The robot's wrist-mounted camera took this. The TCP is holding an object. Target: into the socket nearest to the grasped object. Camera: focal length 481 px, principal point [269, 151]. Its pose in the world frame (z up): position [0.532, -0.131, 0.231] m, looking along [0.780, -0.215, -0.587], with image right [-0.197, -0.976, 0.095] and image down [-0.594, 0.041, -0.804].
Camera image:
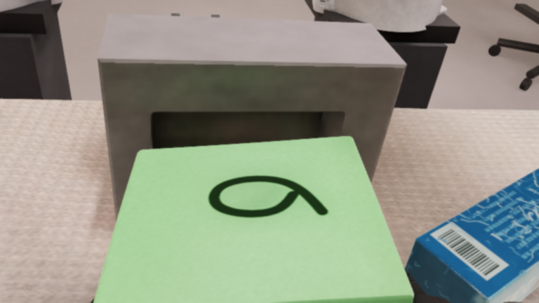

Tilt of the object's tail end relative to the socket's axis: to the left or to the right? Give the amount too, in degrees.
Left, 6°

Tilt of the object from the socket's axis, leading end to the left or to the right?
Right

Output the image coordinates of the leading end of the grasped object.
[250, 221]

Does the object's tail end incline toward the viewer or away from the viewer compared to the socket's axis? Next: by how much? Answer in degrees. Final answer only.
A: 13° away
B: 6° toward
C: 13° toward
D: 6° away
B

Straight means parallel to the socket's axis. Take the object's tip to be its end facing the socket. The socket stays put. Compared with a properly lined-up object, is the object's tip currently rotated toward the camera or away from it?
The tip is rotated 6° away from the camera.

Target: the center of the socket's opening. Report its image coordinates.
[244, 186]

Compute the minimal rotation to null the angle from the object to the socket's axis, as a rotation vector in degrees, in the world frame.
[0, -5, 7]

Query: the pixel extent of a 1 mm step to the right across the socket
2.4

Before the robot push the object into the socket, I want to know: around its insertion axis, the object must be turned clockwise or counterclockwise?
Clockwise

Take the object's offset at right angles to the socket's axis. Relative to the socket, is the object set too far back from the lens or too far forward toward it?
Too far forward toward the lens, 8 mm.

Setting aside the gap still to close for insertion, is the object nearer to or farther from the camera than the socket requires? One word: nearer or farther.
nearer

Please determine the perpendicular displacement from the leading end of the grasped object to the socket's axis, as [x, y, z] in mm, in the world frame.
[0.0, -1.7, -7.4]

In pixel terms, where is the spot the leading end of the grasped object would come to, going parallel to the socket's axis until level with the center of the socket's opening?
[241, 172]

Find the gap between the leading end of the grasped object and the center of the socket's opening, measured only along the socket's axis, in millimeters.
28 mm

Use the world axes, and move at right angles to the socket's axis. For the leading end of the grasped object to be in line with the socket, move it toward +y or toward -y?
-y

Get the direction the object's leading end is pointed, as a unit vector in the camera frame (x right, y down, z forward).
[-0.06, -0.53, 0.85]

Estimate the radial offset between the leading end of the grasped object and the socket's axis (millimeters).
8 mm
